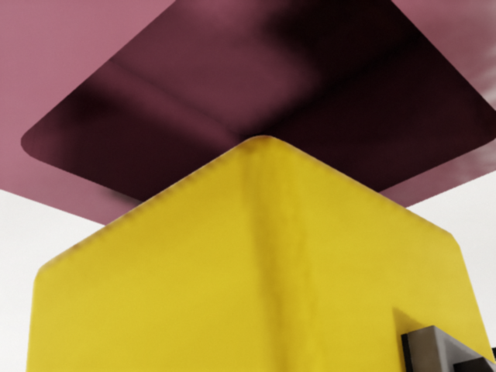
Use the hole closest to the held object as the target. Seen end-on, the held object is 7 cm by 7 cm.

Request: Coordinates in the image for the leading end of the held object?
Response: (249, 243)
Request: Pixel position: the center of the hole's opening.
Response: (268, 139)
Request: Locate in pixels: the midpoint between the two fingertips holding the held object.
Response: (275, 358)
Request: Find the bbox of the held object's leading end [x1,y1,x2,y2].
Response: [39, 122, 448, 306]
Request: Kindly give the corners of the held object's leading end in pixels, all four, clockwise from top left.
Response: (39, 260), (261, 122), (448, 227), (243, 306)
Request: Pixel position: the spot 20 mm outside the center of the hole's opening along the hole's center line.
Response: (276, 228)
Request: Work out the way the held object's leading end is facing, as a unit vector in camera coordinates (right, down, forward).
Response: [-0.10, -0.87, 0.49]
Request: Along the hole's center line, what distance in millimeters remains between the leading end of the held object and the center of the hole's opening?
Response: 12.2 mm
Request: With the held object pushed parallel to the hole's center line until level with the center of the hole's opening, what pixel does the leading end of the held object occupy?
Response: (246, 196)
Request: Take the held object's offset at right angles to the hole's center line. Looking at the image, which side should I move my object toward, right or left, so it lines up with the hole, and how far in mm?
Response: Right, 5.7 mm
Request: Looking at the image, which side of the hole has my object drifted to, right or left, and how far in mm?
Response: Left, 5.7 mm
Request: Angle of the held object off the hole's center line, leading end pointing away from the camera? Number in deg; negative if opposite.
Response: -2
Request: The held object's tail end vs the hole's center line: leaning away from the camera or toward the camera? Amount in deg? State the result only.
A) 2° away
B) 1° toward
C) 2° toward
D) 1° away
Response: A
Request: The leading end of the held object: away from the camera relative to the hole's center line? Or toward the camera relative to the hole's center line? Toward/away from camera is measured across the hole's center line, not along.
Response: Away
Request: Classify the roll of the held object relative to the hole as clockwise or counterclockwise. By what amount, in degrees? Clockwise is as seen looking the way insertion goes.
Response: 0°
